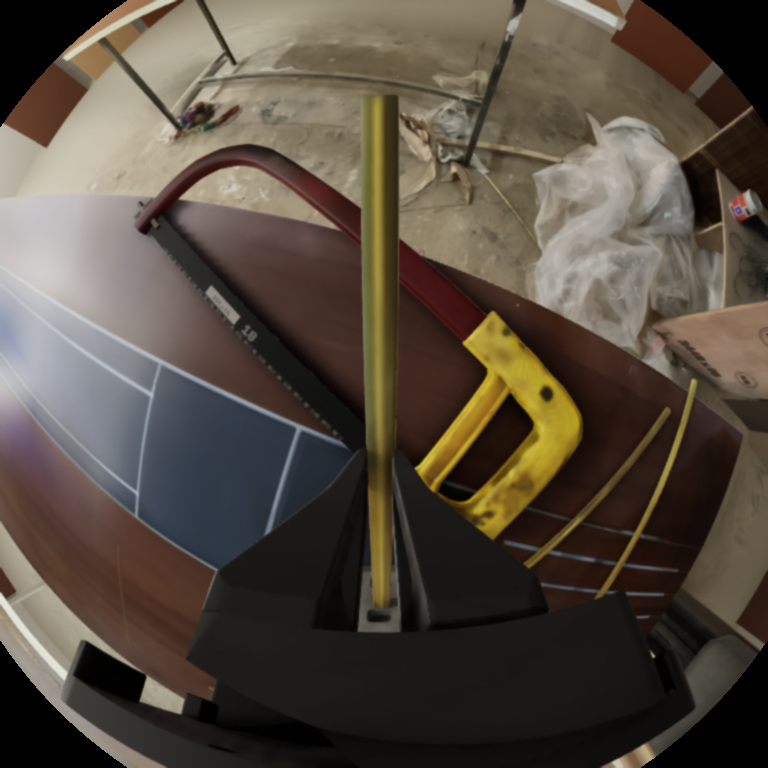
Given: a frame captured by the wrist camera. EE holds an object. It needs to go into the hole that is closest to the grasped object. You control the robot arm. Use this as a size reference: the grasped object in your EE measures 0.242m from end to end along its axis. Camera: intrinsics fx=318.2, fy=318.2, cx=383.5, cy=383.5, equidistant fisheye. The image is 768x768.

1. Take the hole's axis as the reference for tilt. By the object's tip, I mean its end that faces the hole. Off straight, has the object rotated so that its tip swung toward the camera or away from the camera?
Away from the camera
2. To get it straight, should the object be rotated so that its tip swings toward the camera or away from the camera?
Toward the camera
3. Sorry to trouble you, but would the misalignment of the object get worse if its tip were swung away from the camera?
Yes
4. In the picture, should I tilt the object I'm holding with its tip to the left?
No
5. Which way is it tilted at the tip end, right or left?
left
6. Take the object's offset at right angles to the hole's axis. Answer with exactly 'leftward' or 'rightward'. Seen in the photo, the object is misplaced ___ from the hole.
rightward
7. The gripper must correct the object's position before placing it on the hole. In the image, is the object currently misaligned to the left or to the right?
To the right
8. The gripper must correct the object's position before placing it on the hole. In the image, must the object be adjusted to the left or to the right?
To the left
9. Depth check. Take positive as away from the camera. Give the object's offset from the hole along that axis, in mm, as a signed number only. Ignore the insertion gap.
+6.5
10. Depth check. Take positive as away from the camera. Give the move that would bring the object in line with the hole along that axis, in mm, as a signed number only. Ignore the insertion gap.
-6.5
